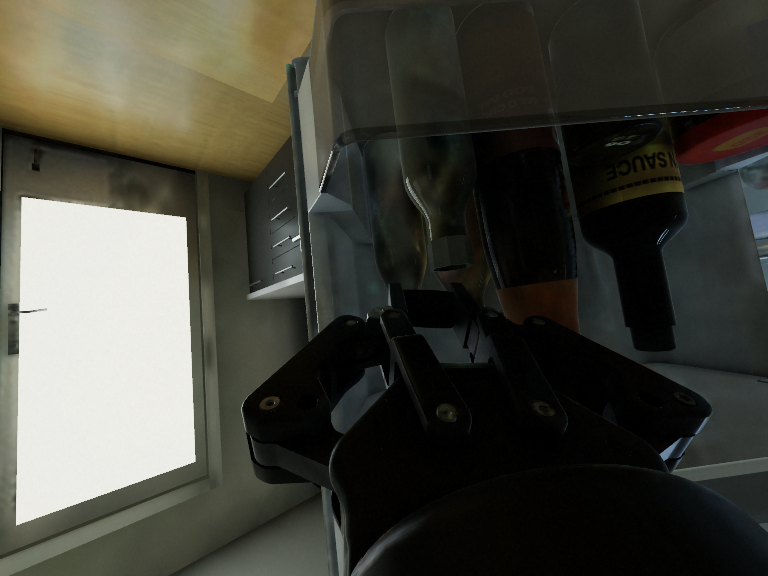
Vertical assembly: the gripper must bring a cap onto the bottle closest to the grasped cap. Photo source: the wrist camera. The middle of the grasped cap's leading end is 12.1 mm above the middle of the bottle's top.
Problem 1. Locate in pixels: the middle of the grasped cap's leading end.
(427, 290)

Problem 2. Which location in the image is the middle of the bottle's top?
(451, 268)

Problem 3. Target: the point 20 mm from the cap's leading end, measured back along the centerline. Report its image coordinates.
(426, 326)

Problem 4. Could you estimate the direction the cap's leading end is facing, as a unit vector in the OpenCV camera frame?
[0.05, -1.00, 0.04]

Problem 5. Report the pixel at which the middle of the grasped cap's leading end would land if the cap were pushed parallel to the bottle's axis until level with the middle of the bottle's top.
(425, 270)

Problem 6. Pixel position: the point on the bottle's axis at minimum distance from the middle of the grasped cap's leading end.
(454, 288)

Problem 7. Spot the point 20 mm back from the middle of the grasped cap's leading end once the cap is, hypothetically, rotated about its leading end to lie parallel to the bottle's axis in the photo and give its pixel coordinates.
(432, 326)

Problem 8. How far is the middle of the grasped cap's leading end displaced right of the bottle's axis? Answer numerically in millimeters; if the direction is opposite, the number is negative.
-15.3

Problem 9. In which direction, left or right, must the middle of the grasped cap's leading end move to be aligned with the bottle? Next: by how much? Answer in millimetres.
right, 15.3 mm

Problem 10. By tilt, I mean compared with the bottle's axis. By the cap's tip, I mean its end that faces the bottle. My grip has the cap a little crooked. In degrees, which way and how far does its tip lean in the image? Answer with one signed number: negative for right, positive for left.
-10°

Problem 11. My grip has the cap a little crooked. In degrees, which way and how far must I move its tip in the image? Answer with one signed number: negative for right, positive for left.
10°

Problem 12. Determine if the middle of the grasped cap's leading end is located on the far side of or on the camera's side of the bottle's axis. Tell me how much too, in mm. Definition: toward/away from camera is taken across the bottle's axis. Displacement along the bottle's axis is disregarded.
Hard to tell from this view: probably between 16.0 mm to the camera's side and 3.0 mm to the far side. A closer look or another angle would help.
